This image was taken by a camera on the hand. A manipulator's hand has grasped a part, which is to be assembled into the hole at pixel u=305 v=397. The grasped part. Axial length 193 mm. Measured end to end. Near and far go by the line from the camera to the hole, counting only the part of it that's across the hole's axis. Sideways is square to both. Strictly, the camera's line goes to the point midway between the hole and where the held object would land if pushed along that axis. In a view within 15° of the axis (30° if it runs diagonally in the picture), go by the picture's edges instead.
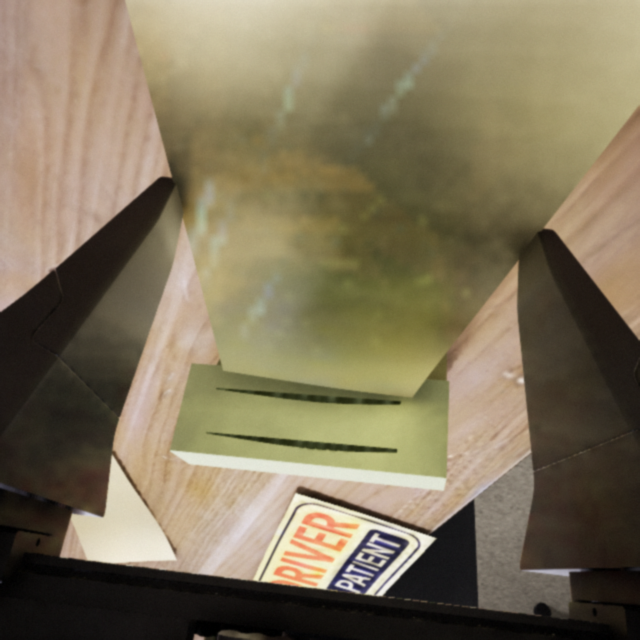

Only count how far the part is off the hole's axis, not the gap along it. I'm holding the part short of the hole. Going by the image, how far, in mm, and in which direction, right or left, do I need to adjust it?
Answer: 7.3 mm, left

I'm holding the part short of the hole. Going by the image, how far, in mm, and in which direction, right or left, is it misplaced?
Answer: 7.3 mm, right

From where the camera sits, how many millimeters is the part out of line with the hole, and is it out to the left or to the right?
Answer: 7.3 mm, to the right

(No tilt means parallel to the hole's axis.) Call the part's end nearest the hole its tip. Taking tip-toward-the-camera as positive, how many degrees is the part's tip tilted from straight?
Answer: -8.3 degrees

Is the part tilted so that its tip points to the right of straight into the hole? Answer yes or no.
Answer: no

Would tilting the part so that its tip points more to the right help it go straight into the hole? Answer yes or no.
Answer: yes
